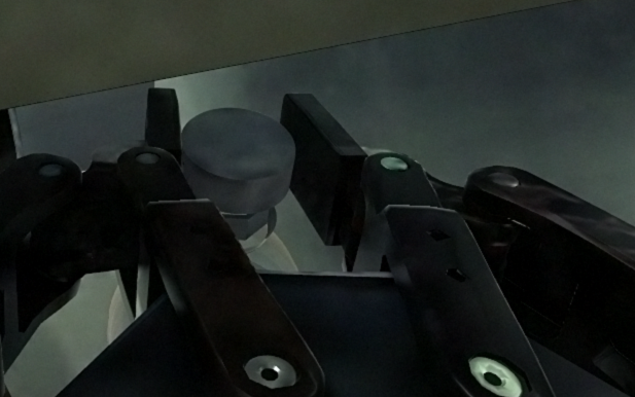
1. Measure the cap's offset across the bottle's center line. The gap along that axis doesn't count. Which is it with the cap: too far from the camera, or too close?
Too close to the camera, 4.1 mm.
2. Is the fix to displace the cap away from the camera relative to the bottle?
Yes
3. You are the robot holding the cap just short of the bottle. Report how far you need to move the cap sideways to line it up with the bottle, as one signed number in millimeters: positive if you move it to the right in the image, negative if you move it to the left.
-0.8 mm
